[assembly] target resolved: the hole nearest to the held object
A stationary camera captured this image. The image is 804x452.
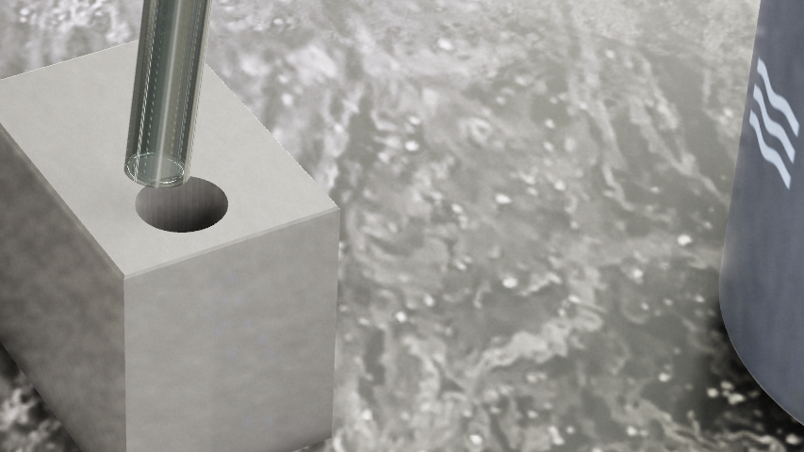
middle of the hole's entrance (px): [181, 203]
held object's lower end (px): [156, 170]
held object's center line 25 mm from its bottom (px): [174, 27]
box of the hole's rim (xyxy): [134, 175, 228, 232]
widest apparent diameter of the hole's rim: 93 px
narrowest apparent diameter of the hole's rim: 57 px
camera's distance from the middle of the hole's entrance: 48.2 cm
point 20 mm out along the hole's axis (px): [181, 98]
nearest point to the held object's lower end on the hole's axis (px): [181, 170]
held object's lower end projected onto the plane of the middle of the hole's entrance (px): [157, 203]
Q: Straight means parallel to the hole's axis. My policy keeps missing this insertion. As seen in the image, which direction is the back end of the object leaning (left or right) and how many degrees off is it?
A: Right, 6.4 degrees
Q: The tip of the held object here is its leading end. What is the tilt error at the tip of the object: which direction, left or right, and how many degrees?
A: Left, 6.4°
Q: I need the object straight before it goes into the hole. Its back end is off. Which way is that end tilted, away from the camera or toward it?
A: Away from the camera.
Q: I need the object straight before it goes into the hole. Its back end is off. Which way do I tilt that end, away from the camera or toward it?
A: Toward the camera.
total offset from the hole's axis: 3.8 mm
